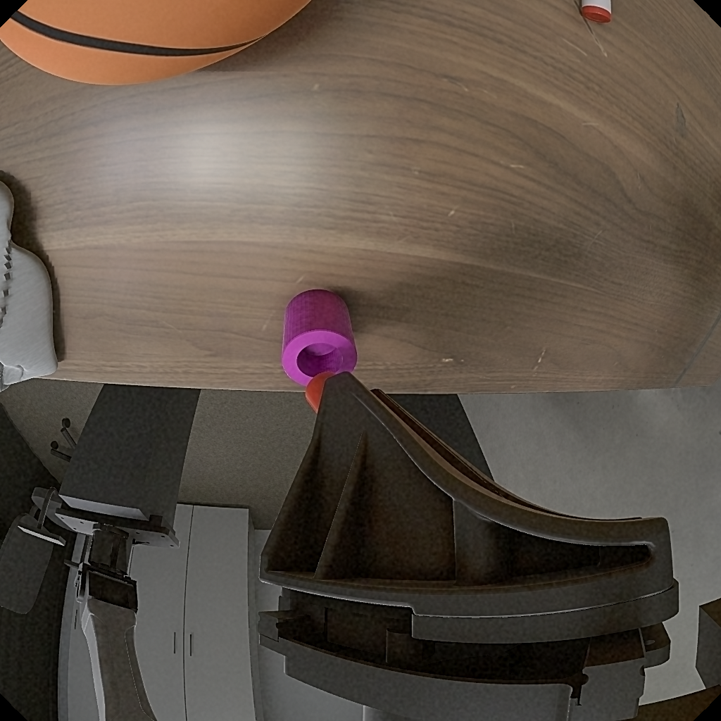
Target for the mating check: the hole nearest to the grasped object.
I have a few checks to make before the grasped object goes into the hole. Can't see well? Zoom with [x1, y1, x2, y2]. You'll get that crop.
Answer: [260, 320, 360, 420]
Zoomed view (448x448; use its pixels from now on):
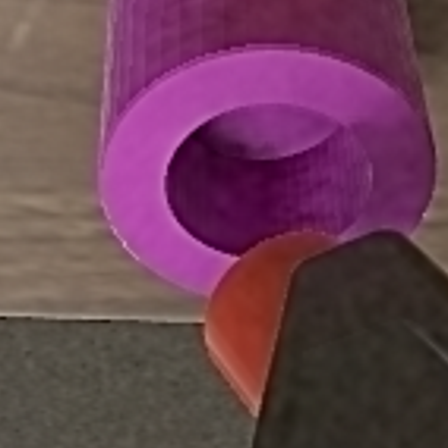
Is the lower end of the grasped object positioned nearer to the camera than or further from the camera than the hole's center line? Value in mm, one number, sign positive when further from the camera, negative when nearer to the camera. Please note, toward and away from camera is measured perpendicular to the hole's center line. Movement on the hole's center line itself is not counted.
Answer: 0
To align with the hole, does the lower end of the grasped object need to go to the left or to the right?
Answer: Left
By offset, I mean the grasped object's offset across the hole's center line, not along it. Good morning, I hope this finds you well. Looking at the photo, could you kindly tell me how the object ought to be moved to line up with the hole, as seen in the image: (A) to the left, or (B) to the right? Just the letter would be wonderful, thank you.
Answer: A
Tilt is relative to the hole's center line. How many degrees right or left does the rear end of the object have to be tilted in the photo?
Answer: 21° left.
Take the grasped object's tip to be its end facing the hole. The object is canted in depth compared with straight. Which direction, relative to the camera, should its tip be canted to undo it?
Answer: Toward the camera
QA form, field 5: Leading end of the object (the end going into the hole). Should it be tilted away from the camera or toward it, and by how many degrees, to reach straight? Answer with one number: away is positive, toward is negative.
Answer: -11°
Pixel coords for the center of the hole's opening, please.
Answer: [268, 184]
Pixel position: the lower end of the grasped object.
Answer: [285, 308]
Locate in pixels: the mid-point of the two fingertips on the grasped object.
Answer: [419, 284]
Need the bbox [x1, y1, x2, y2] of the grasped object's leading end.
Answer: [202, 229, 365, 383]
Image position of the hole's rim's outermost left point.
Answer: [165, 192]
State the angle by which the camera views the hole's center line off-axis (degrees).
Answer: 41
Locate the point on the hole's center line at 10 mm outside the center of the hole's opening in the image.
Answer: [273, 246]
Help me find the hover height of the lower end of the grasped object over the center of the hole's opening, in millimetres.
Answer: 19
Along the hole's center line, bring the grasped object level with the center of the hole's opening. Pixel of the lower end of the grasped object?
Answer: [275, 185]
